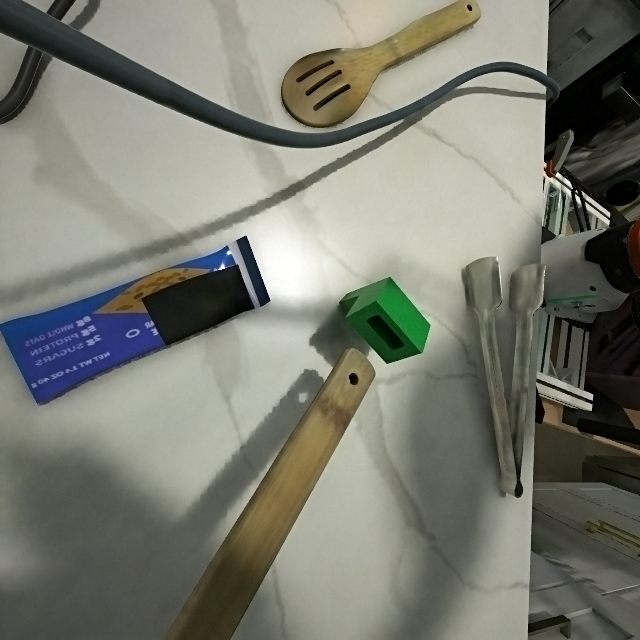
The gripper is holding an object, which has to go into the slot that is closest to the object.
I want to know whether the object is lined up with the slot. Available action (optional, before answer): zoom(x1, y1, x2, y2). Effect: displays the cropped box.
zoom(230, 290, 450, 510)
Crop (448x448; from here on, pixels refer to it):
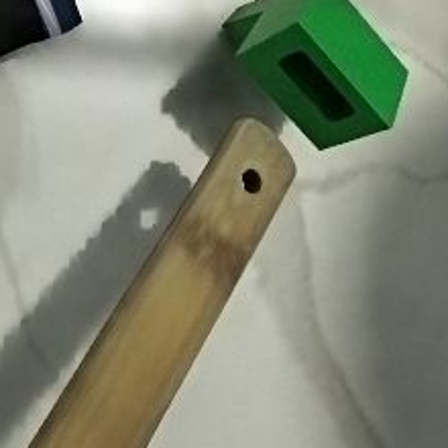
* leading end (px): (269,137)
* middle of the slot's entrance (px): (316,87)
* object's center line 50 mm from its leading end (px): (191,269)
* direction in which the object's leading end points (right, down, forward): [0.51, -0.63, 0.58]
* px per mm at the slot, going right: 3.3
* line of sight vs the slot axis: 44°
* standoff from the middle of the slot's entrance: 1.1 cm
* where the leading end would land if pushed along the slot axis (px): (280,114)
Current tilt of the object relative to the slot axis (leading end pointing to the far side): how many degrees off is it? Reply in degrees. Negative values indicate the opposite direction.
-5
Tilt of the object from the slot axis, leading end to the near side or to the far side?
near side
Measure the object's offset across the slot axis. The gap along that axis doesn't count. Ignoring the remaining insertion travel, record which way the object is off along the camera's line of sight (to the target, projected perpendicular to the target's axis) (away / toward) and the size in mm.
Away, 18 mm
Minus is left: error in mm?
-6 mm
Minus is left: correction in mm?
6 mm
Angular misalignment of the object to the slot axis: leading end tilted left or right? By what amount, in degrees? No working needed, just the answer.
right, 4°
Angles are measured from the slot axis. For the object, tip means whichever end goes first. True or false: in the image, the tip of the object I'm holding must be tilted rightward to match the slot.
False
